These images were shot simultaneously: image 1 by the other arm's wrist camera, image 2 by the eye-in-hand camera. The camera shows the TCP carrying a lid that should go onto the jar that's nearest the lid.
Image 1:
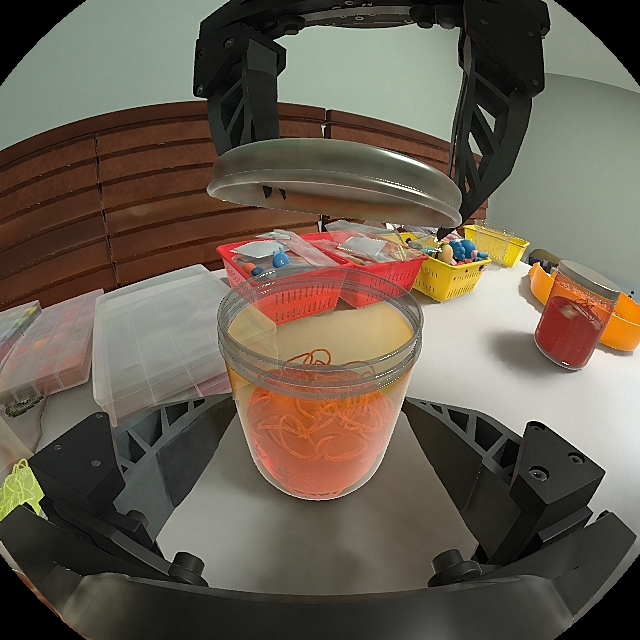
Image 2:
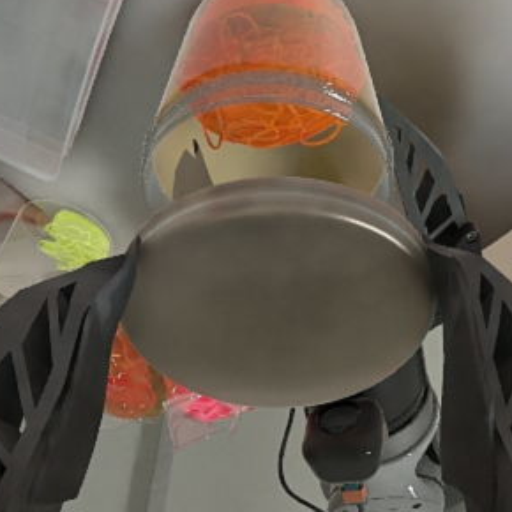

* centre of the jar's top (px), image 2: (266, 201)
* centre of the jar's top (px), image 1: (321, 299)

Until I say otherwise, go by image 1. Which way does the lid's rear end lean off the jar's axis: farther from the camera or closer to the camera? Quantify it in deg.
14° farther

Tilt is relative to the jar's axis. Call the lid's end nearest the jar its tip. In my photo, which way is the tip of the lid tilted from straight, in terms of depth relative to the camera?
Toward the camera
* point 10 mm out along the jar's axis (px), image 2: (264, 226)

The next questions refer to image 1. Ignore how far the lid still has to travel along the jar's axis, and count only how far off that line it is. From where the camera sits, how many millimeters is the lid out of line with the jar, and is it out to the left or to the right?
4 mm, to the right

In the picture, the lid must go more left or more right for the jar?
More left

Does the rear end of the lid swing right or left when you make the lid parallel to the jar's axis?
left
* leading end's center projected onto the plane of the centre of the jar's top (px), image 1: (330, 302)
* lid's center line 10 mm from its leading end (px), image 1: (337, 179)
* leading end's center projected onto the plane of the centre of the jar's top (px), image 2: (279, 203)
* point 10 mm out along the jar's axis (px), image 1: (321, 276)
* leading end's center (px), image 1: (334, 207)
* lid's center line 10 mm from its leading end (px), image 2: (275, 334)

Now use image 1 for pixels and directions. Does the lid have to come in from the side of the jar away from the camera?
No

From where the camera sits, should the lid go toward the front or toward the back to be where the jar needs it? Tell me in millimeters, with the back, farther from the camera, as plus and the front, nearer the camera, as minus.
+2 mm
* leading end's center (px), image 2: (276, 305)
